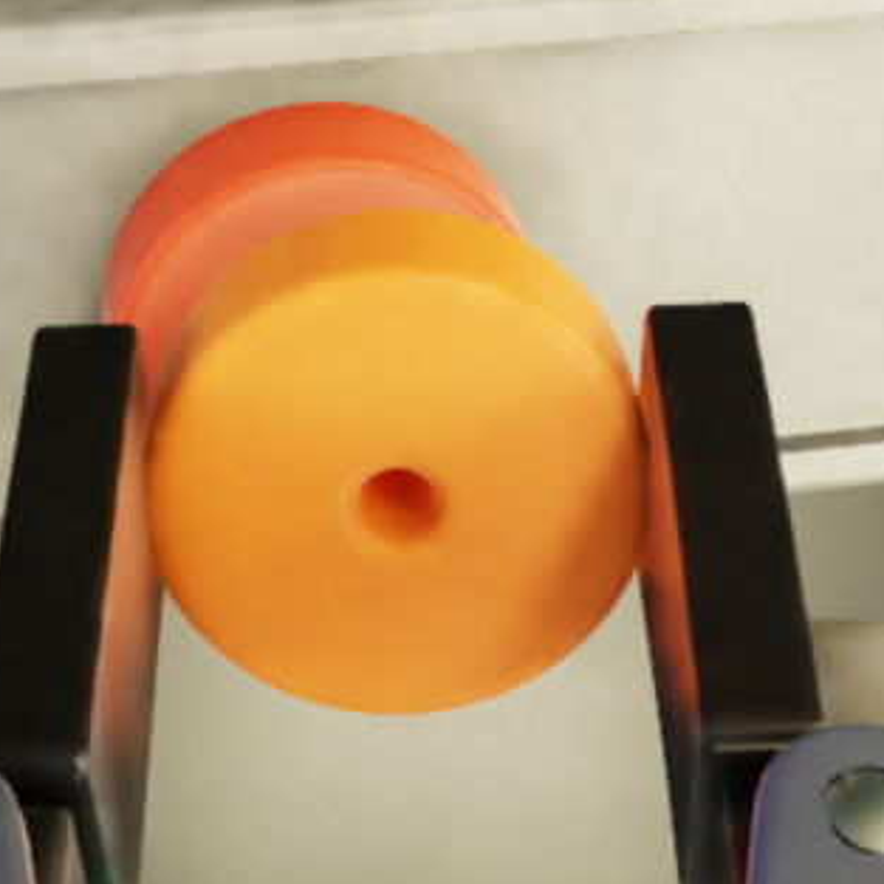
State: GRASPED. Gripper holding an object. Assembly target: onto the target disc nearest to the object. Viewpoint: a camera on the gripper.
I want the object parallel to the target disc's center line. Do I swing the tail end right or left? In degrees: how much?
right, 7.3 degrees
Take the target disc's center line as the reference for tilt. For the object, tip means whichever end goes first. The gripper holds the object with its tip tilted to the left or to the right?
The tip is tilted to the right.
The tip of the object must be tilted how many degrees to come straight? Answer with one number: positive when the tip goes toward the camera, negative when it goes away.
+5.3°
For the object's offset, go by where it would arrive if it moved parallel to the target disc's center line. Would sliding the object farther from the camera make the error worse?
No
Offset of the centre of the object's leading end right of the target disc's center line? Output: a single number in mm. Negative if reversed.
2.9
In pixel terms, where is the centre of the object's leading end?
[394, 429]
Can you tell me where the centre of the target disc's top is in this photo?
[334, 367]
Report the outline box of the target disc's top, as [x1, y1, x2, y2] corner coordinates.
[108, 157, 552, 554]
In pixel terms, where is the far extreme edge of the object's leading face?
[451, 627]
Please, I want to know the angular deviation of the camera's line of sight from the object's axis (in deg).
27.2 degrees
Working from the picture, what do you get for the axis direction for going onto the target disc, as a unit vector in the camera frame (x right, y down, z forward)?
[-0.15, -0.53, 0.83]
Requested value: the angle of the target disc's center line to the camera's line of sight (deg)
29.8 degrees
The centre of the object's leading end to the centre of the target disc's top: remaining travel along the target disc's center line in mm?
12.5 mm
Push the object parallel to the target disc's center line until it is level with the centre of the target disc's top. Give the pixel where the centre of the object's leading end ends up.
[367, 345]
